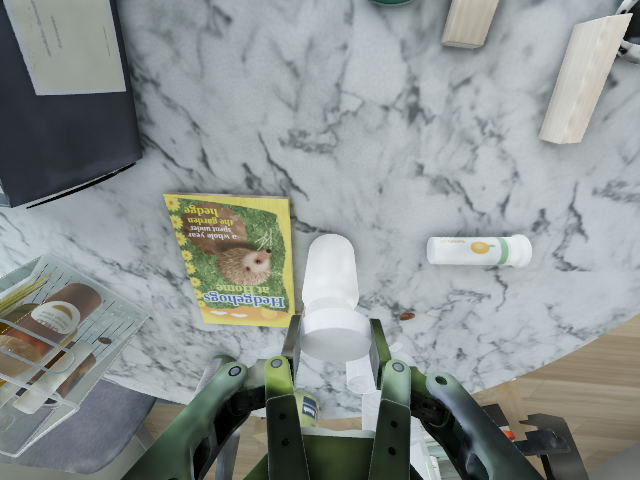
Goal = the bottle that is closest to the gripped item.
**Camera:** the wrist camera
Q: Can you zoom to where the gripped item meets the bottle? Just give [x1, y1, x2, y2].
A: [230, 230, 400, 400]
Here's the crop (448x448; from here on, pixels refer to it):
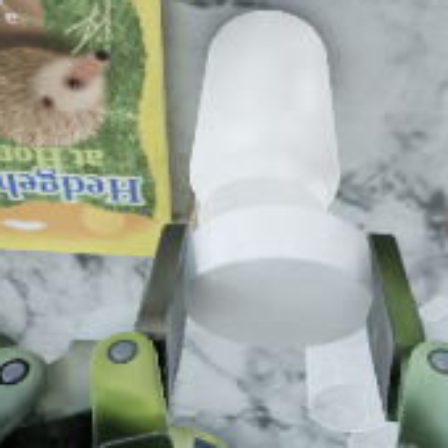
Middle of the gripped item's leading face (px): (278, 257)
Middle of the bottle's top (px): (262, 223)
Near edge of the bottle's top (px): (263, 175)
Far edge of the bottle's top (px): (262, 266)
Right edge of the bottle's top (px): (328, 225)
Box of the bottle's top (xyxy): [198, 175, 328, 266]
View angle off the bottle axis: 47.9°
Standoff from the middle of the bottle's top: 33.7 mm
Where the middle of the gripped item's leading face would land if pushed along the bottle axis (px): (278, 164)
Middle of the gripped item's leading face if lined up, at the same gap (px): (260, 319)

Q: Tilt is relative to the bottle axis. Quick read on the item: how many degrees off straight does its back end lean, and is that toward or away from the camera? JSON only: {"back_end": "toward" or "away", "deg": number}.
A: {"back_end": "away", "deg": 10.2}

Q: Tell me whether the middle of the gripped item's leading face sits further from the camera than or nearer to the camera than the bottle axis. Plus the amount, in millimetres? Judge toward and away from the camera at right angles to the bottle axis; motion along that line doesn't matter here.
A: 25.1 mm nearer

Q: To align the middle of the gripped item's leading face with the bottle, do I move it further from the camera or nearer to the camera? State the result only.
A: Further
